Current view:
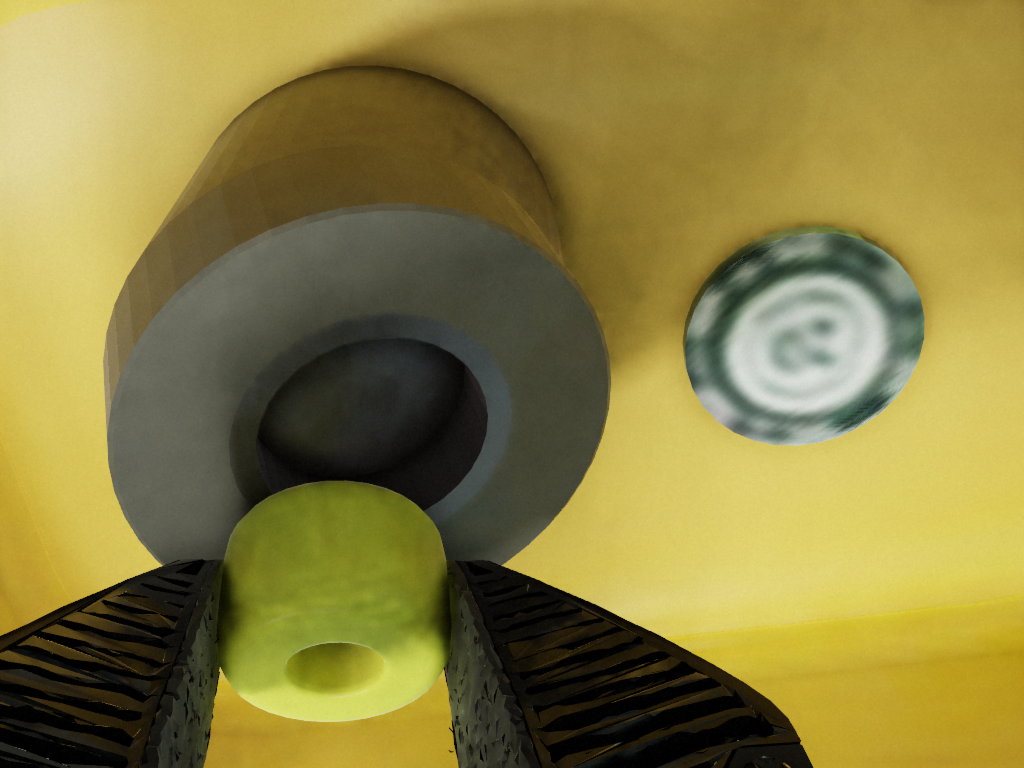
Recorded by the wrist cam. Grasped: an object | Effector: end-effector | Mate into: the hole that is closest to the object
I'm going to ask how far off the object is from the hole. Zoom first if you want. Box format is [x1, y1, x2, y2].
[20, 188, 600, 768]
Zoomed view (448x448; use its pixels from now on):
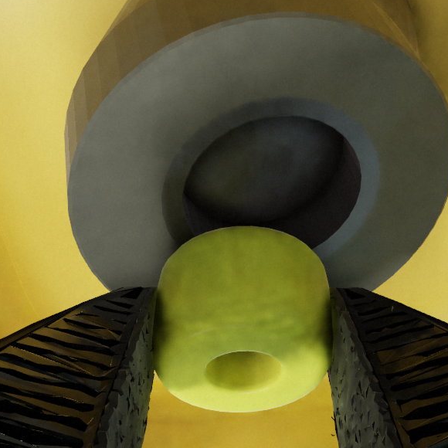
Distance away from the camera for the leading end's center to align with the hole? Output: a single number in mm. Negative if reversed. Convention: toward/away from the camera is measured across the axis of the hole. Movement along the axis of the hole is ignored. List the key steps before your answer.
Leading end at (244, 272), hole at (274, 192)
Gap along the axis ≈ 5.6 mm
Pushed straight in, it lands at (238, 251)
Its miss has a component of 44.8 px away from the camera
Scale that way ≈ 4.56 px/mm
Offset = 44.8 / 4.56 = 9.8 mm
Answer: -9.8
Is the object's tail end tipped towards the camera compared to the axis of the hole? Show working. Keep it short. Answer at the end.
Leading end at (244, 272)
10 mm back along its center line: (243, 322)
If it were straight, that would be at (255, 313)
The difference has a component of 6.9 px away from the camera
At about 4.49 px/mm, that's 6.9 / 4.49 = 1.5 mm
Its tail end leans asin(1.5 / 10) = 9° that way, so its leading end points towards the camera
Answer: no
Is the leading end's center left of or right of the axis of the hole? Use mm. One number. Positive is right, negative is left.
-8.7
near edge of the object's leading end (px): (223, 222)
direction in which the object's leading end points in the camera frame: [-0.10, -0.71, 0.69]
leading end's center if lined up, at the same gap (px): (281, 212)
